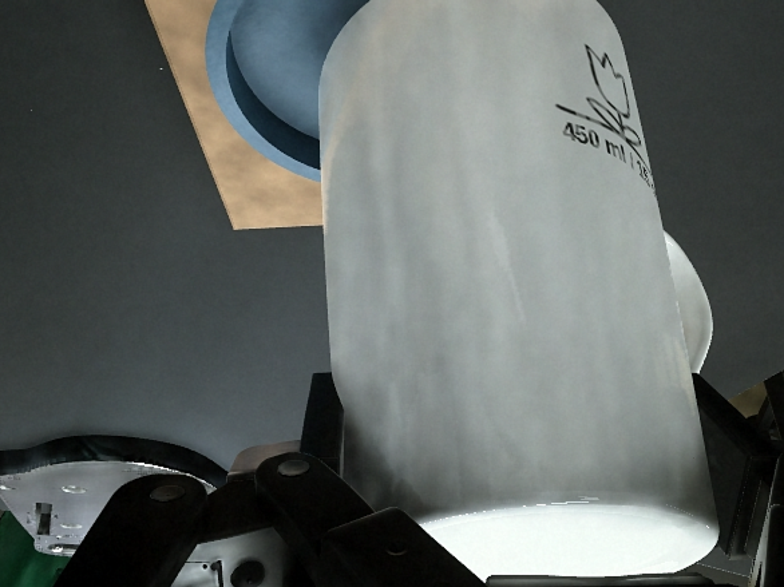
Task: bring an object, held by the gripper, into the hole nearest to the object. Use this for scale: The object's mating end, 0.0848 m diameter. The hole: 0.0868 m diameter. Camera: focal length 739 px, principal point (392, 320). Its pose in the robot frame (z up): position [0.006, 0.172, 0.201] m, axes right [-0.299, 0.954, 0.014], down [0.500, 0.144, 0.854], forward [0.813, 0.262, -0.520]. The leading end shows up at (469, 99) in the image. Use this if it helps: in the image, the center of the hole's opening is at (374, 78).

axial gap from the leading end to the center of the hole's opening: 14 mm

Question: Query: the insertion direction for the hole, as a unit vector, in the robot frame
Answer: [0.00, 0.00, -1.00]

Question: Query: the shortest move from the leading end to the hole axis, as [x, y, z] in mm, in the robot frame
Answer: [12.4, -24.2, 0.0]

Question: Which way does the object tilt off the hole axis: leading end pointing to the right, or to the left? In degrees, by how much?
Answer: left, 1°

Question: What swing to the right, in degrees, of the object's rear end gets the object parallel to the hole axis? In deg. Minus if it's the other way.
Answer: -1

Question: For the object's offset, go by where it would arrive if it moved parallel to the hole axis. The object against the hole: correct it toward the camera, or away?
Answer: away

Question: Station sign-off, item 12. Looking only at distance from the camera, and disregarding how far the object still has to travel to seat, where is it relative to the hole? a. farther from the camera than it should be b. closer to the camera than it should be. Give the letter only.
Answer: b

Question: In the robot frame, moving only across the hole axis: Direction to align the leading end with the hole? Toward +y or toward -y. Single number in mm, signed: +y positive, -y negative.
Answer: -24
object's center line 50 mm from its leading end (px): (488, 238)

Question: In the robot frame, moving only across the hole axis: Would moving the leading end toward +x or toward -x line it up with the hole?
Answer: +x
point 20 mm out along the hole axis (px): (375, 127)
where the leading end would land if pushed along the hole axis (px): (466, 65)

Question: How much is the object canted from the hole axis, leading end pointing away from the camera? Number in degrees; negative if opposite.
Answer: +1

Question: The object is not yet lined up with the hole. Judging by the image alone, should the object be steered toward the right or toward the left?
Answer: Toward the left

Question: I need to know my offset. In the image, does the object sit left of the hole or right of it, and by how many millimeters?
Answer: Right of it, 27 mm
